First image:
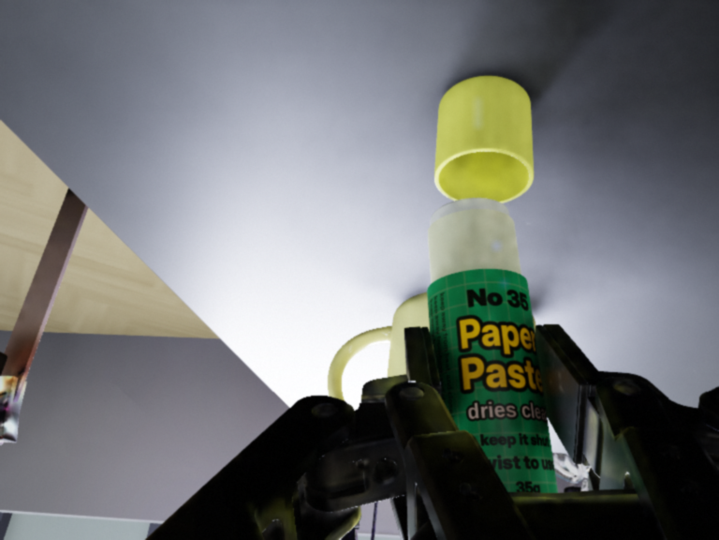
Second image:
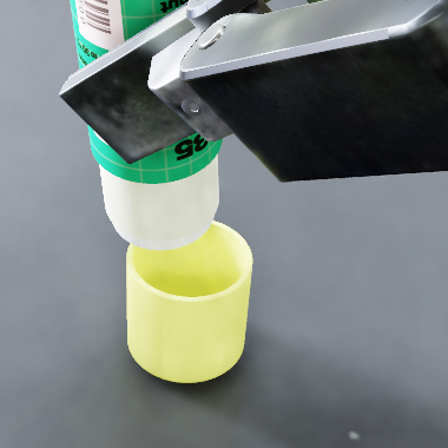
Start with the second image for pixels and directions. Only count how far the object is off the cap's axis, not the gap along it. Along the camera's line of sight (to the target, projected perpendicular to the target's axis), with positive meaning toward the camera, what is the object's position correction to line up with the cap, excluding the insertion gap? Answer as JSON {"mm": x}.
{"mm": 5.1}
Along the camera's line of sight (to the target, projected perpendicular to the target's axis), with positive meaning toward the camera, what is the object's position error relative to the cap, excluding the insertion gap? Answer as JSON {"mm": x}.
{"mm": -5.1}
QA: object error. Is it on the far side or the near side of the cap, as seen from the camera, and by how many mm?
Far side, 5.1 mm
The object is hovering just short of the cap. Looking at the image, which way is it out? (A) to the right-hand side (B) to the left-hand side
B
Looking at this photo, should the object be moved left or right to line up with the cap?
It should be moved right.
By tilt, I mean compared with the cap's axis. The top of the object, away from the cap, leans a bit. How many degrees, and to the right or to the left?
4° to the left
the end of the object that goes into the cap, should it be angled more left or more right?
left
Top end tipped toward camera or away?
toward
